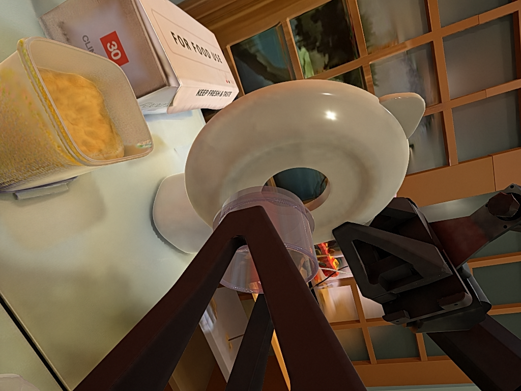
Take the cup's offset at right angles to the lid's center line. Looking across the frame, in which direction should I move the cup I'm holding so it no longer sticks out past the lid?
To the right.
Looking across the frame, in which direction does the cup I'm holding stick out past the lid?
To the left.
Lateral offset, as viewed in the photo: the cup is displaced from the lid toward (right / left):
Left
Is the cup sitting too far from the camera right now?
No
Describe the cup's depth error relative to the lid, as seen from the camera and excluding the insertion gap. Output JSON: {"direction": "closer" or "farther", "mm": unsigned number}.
{"direction": "closer", "mm": 25.6}
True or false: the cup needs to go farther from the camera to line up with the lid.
True
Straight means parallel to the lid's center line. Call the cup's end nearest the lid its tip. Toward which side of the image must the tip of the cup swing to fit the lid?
Left
